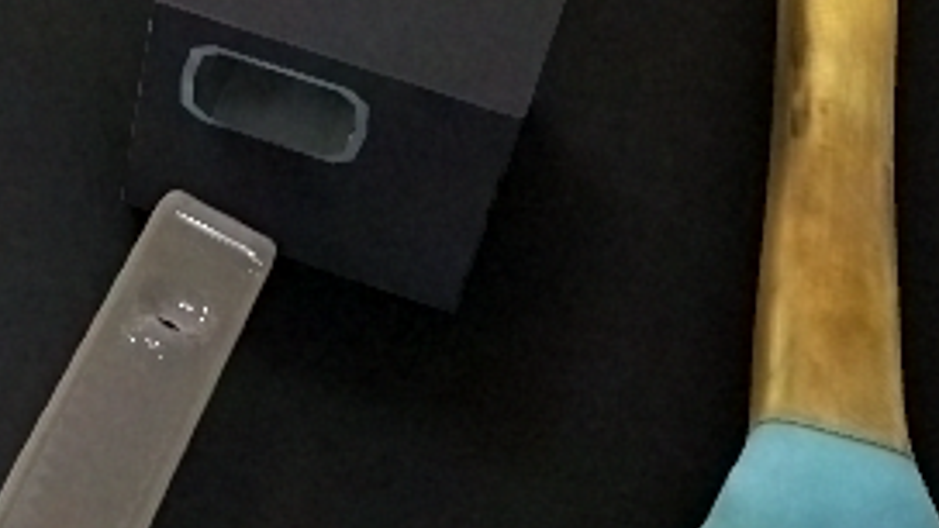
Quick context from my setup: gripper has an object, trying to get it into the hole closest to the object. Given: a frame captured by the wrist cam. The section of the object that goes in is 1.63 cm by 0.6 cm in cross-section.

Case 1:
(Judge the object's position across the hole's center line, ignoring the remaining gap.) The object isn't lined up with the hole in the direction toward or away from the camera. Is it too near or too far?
Too far

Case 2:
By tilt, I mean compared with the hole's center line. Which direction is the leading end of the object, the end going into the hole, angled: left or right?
right

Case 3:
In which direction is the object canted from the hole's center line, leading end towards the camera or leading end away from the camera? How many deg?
away, 6°

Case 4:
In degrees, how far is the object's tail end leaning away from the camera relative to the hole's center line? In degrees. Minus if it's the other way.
-6

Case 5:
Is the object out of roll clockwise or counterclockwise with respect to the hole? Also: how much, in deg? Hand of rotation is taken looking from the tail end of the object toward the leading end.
clockwise, 12°

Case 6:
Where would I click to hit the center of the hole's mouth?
(273, 104)

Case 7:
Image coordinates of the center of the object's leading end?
(220, 224)

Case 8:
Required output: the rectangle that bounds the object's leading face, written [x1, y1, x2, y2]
[163, 185, 279, 262]

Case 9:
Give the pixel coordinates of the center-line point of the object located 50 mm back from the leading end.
(77, 495)

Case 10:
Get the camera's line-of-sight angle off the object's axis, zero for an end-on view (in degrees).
41°

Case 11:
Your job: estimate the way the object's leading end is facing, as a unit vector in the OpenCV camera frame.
[0.35, -0.62, 0.70]

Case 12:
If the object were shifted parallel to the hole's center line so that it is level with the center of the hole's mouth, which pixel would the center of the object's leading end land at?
(261, 135)

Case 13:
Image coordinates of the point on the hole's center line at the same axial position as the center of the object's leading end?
(232, 194)

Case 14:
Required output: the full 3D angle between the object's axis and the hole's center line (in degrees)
6°

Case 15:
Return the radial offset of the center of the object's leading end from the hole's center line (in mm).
5.7 mm
